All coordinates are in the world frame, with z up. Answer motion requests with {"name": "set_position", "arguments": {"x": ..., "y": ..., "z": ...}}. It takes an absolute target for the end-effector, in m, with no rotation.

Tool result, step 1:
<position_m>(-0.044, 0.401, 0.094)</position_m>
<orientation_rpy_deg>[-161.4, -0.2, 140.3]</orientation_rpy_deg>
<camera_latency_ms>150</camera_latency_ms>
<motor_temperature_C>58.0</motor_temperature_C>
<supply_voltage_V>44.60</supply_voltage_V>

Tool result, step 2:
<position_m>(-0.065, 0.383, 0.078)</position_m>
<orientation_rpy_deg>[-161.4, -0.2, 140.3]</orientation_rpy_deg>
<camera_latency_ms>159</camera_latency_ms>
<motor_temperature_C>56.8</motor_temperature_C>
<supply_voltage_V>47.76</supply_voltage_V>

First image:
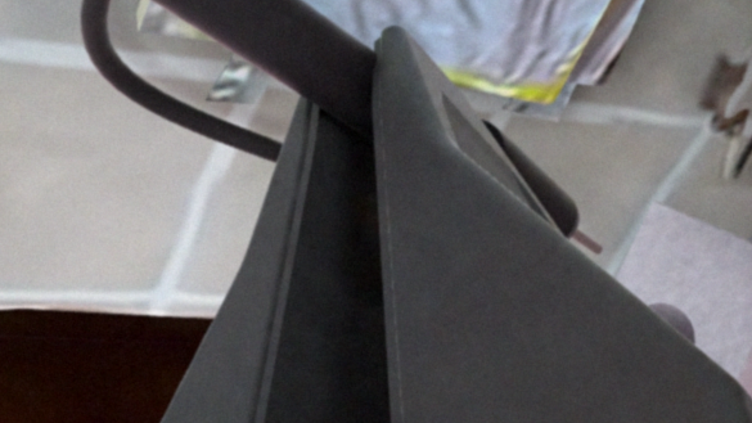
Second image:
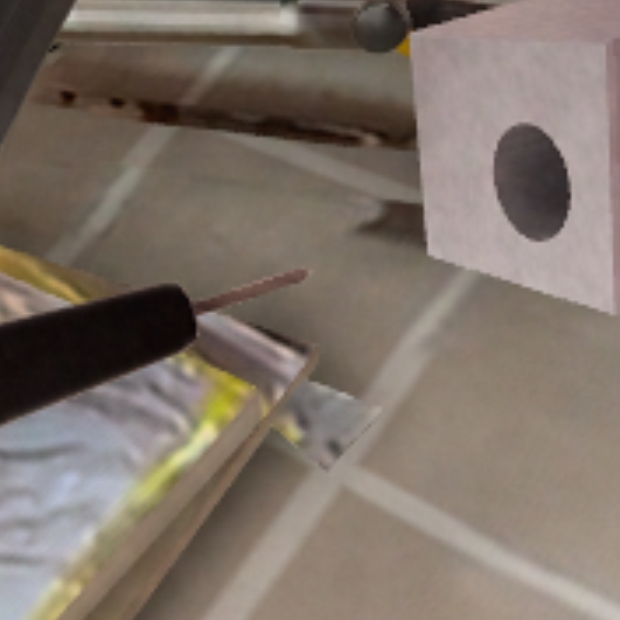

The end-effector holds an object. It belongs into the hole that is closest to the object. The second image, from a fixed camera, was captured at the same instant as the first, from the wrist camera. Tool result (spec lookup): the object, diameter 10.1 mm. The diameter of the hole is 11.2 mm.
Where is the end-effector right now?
(-0.065, 0.383, 0.078)
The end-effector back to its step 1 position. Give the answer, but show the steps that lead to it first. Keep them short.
Now at (-0.065, 0.383, 0.078)
Move by (0.021, 0.018, 0.016)
x: -0.065 + 0.021 = -0.044
y: 0.383 + 0.018 = 0.401
z: 0.078 + 0.016 = 0.094
So: {"name": "set_position", "arguments": {"x": -0.044, "y": 0.401, "z": 0.094}}
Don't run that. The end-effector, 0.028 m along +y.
{"name": "set_position", "arguments": {"x": -0.065, "y": 0.411, "z": 0.078}}
